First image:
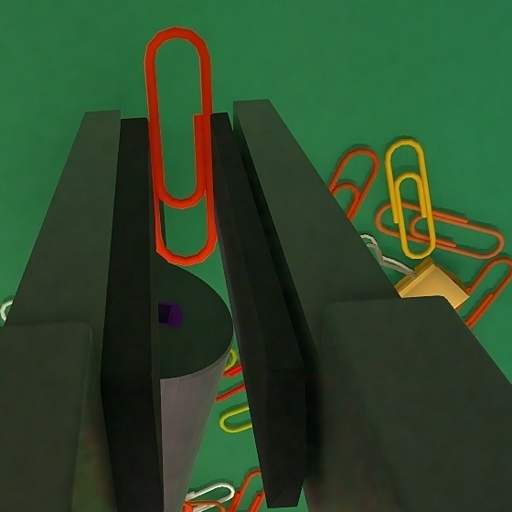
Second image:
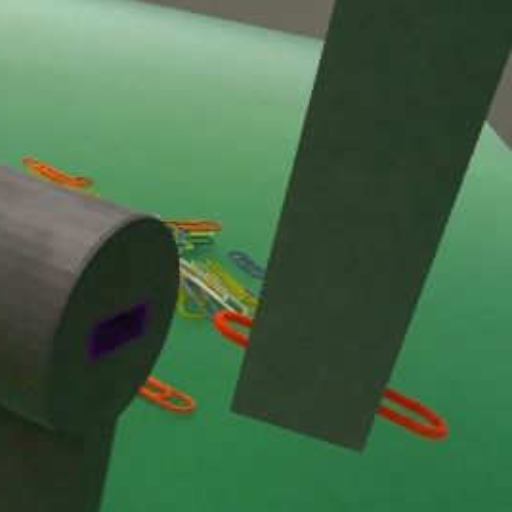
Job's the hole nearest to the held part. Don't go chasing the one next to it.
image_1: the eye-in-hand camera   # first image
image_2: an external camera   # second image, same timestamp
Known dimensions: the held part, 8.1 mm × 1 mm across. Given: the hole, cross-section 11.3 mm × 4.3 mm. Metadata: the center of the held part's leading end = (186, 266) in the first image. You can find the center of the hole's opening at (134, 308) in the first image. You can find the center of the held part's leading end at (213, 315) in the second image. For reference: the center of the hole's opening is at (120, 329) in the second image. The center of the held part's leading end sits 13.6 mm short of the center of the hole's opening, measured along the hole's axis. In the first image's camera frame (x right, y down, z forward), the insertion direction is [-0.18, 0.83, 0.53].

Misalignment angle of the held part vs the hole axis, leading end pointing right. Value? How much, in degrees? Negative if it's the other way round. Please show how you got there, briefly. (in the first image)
Leading end at (186, 266)
20 mm back along its center line: (175, 98)
If it were straight, that would be at (223, 111)
The difference has a component of 49.6 px left
At about 9.19 px/mm, that's 49.6 / 9.19 = 5.4 mm
Its back end leans asin(5.4 / 20) = 16° that way, so its leading end points right
=> 16
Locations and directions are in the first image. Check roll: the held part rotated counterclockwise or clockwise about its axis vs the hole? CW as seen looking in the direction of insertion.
clockwise
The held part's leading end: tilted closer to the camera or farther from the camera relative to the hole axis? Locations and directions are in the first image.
closer
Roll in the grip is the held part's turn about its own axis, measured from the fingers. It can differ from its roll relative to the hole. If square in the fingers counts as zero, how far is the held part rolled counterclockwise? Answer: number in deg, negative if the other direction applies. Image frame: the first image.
-7
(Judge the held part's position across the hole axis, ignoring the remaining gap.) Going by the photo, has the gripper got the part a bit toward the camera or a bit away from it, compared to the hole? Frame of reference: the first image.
A bit toward the camera, 7.6 mm.
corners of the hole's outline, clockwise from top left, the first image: (96, 293), (174, 306), (174, 324), (93, 311)
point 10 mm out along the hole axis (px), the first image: (146, 249)
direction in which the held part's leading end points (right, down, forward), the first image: [0.07, 0.93, 0.35]
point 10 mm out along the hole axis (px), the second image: (190, 358)
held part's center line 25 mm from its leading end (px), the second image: (424, 419)
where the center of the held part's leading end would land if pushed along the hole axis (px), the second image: (109, 275)
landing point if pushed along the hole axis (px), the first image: (166, 351)
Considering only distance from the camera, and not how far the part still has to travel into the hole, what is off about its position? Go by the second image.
It is too close to the camera
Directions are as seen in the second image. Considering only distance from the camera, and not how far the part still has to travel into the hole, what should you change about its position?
Move it farther from the camera
